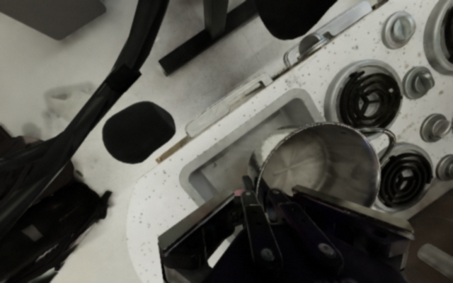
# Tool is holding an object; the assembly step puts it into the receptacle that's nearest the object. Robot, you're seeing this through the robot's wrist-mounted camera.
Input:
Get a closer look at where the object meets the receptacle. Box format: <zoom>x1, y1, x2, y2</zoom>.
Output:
<zoom>150, 3, 430, 283</zoom>
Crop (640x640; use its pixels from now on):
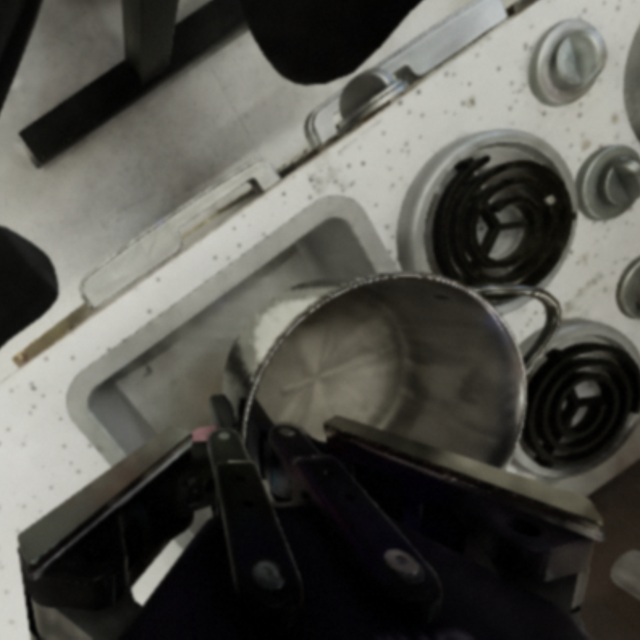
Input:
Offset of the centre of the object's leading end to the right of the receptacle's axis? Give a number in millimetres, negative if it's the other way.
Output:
8.7
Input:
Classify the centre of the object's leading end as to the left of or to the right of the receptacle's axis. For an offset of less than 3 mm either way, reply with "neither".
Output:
Right
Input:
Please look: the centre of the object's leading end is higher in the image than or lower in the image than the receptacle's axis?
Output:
Higher
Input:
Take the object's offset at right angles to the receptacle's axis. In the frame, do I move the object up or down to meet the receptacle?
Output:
down
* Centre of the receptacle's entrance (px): [268, 389]
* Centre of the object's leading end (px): [314, 377]
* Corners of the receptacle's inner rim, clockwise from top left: [77, 399], [340, 208], [438, 381], [205, 550]
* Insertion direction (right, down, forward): [-0.11, -0.16, 0.98]
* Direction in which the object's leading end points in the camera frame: [-0.11, -0.17, 0.98]
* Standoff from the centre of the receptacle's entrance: 47.5 mm
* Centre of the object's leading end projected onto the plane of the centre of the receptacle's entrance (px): [281, 355]
